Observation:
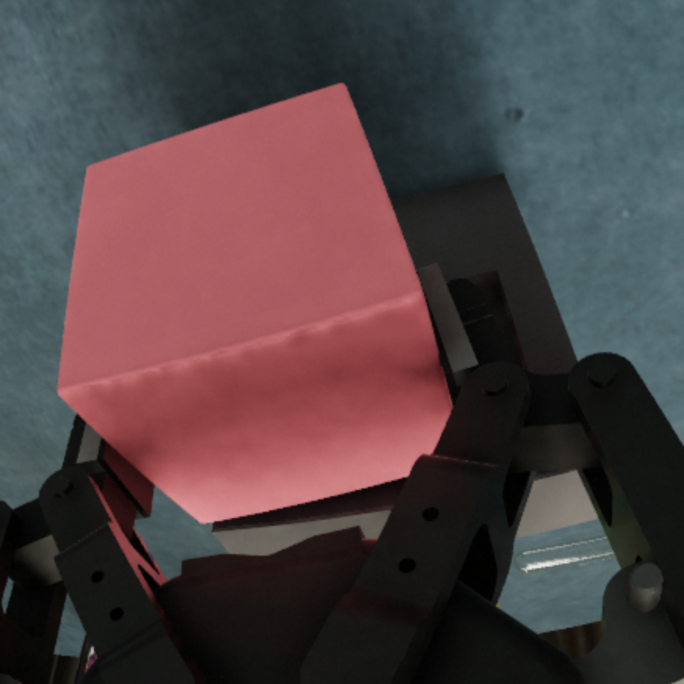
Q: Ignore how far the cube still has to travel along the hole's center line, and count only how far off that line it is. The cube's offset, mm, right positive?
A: -26.6 mm
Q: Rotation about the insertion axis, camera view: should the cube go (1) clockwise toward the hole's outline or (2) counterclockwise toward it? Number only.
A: 1
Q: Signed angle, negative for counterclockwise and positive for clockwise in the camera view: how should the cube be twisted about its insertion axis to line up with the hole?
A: 6°
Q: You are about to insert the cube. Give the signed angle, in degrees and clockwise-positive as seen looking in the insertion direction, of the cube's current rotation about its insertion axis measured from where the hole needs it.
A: -6°
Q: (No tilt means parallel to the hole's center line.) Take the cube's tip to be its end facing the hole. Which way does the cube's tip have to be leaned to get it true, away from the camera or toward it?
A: Toward
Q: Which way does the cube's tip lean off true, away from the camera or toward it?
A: Away
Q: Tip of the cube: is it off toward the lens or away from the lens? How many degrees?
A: Away from the lens, 11°
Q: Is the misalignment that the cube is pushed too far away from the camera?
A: No
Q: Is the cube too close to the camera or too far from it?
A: Too close
